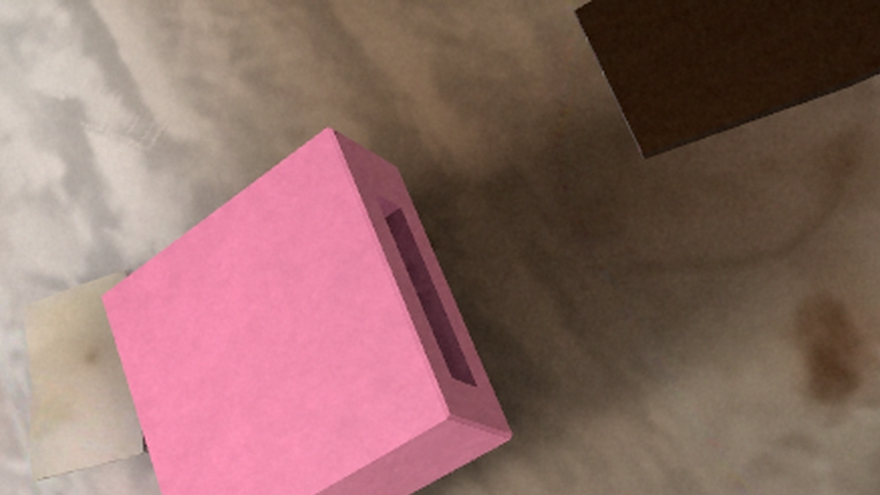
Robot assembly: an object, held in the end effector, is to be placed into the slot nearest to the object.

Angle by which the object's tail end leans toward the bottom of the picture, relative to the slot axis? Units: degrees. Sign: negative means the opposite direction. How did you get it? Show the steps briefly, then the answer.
Leading end at (608, 83)
10 mm back along its center line: (702, 40)
If it were straight, that would be at (695, 24)
The difference has a component of 16.9 px toward the bottom of the picture
At about 9.8 px/mm, that's 16.9 / 9.8 = 1.7 mm
Its tail end leans asin(1.7 / 10) = 10° that way, so its leading end points toward the top of the picture
Answer: 10

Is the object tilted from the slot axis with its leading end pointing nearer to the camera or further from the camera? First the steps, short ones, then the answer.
If it were straight, the object would be seen about 82° from end-on
It's seen about 96° from end-on
Its tail end leans 96 - 82 = 14° further from the camera, so its leading end points nearer to the camera
Answer: Nearer

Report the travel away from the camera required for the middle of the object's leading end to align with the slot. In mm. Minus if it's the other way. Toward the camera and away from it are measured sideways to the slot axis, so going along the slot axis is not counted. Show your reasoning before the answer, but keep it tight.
Leading end at (608, 83), slot at (425, 288)
Gap along the axis ≈ 33.3 mm
Pushed straight in, it lands at (358, 252)
Its miss has a component of 36.5 px nearer to the camera
Scale that way ≈ 2.76 px/mm
Offset = 36.5 / 2.76 = 13.2 mm
Answer: 13.2

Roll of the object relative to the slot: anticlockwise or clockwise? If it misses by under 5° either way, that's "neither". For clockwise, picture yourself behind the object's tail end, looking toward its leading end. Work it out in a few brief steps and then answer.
Across its leading end, its midline runs from (574, 13) to (643, 157)
Matched to the slot, that would run from (574, 12) to (643, 157)
So it's rolled about 0°
Answer: neither
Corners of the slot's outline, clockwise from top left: (374, 192), (400, 207), (478, 387), (451, 378)
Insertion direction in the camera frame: [-0.74, 0.46, 0.49]
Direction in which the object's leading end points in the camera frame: [-0.89, 0.37, 0.25]
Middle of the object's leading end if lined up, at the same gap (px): (662, 136)
